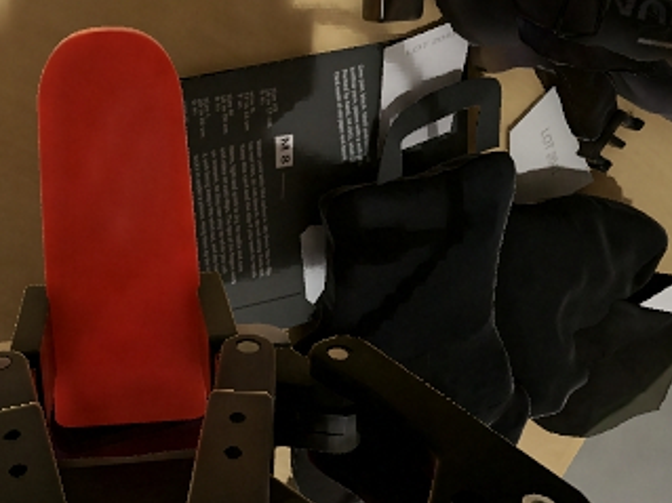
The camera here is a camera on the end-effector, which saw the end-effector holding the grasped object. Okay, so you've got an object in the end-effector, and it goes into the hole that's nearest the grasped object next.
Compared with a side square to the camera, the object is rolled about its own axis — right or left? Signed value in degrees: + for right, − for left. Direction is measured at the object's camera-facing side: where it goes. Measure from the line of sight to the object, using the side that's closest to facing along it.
-2
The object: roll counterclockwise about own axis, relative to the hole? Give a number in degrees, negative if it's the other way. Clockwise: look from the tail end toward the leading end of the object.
-18
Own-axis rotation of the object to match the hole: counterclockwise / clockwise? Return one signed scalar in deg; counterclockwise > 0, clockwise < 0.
18
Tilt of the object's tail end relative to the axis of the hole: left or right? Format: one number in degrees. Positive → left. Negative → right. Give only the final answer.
0
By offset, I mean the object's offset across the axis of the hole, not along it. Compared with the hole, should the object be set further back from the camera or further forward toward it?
Further back
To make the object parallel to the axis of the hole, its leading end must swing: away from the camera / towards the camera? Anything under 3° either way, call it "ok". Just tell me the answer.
ok
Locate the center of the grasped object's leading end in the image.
(131, 405)
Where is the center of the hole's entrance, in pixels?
(132, 412)
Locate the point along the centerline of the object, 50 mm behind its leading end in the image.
(121, 245)
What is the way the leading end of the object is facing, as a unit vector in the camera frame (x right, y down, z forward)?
[0.04, 0.95, 0.32]
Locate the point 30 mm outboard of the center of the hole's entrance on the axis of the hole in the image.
(127, 321)
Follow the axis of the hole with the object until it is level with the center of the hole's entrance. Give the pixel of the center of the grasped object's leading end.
(132, 419)
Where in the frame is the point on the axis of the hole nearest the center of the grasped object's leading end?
(131, 398)
